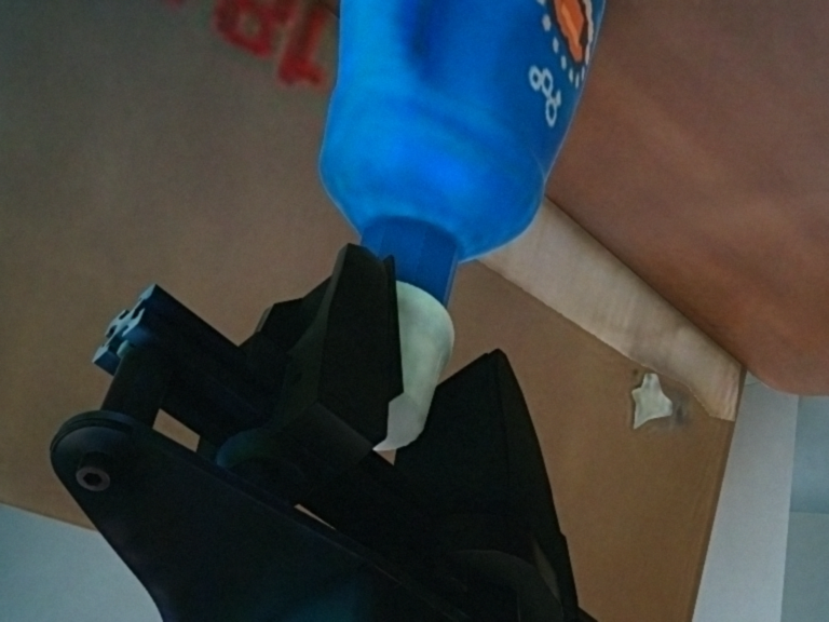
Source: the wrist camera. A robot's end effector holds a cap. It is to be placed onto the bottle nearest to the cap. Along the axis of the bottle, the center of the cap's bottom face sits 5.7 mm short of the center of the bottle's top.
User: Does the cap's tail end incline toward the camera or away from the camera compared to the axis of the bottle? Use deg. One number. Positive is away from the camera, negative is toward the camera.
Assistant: -24

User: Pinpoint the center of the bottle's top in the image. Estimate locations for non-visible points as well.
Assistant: [397, 300]

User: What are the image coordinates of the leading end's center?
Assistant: [390, 325]

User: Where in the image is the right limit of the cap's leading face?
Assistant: [453, 341]

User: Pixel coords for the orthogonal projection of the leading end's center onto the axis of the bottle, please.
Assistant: [390, 326]

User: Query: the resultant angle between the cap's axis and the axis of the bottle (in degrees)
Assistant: 24
